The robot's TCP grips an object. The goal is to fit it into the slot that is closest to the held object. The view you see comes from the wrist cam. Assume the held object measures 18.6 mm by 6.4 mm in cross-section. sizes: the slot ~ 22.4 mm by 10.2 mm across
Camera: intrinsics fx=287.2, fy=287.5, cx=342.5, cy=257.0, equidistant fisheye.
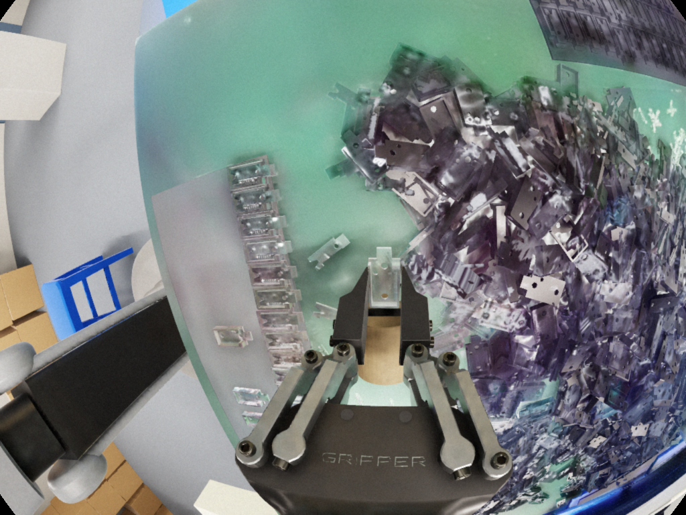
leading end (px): [384, 305]
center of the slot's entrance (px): [385, 312]
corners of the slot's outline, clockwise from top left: [368, 309], [402, 308], [403, 315], [366, 315]
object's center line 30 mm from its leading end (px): [384, 261]
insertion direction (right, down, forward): [0.07, 0.97, 0.23]
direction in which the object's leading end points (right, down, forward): [0.08, 0.91, 0.41]
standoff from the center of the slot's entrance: 4.5 mm
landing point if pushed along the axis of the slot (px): [384, 311]

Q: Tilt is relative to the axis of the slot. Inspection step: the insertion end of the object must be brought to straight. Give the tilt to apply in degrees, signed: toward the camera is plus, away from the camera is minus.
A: 10°

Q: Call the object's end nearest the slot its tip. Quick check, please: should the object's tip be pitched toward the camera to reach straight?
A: Yes

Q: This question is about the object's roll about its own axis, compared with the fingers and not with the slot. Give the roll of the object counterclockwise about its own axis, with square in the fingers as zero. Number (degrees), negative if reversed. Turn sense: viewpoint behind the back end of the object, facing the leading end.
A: -2
